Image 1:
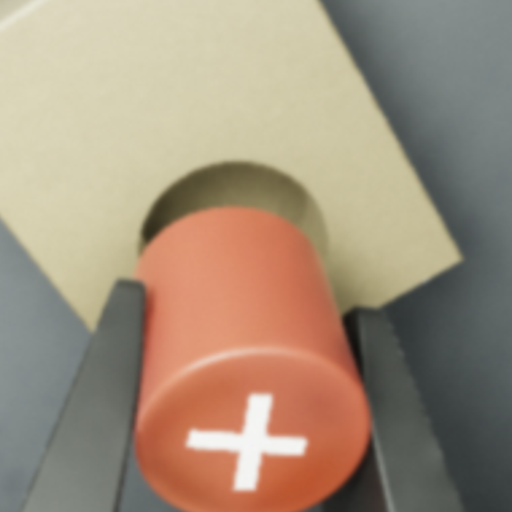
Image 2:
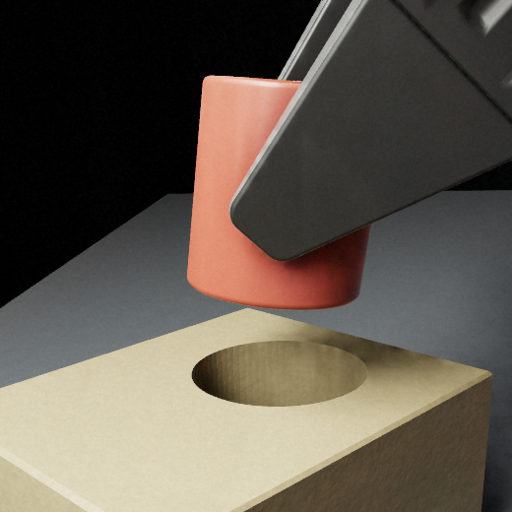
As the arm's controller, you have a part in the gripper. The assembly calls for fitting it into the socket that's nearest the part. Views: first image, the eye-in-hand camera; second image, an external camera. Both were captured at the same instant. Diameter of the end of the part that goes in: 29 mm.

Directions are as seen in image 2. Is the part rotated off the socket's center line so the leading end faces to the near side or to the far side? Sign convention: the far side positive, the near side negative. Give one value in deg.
-2
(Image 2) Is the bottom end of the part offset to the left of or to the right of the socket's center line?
left
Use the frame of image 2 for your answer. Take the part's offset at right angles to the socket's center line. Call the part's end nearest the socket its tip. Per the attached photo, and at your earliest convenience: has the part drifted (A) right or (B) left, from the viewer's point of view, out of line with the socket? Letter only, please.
B
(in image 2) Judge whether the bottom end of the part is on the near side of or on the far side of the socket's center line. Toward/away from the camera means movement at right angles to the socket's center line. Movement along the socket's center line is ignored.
near side
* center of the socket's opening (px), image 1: [234, 250]
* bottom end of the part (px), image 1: [228, 287]
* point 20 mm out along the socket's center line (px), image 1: [250, 310]
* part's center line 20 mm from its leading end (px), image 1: [246, 375]
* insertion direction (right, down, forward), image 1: [-0.09, -0.43, 0.90]
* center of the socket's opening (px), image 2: [278, 370]
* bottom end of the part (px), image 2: [272, 288]
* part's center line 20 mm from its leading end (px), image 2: [285, 164]
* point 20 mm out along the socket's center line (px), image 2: [277, 258]
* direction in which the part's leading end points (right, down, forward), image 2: [-0.07, 0.94, 0.32]
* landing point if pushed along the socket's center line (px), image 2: [274, 376]
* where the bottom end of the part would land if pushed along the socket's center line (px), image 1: [217, 242]
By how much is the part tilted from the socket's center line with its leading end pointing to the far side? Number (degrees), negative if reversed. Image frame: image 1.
-7
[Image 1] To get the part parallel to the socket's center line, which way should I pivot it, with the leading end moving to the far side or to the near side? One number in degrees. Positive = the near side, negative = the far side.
-7
